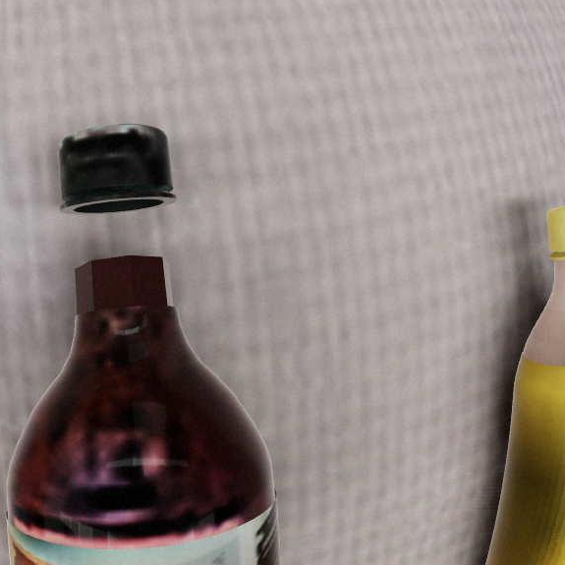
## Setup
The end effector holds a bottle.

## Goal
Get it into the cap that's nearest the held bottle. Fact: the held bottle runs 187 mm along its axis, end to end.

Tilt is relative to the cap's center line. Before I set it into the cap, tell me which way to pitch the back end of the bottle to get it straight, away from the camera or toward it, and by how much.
Away from the camera by 14°

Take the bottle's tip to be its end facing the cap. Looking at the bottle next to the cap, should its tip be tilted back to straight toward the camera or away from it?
Its tip should be tilted back toward the camera.

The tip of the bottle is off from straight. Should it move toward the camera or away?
toward
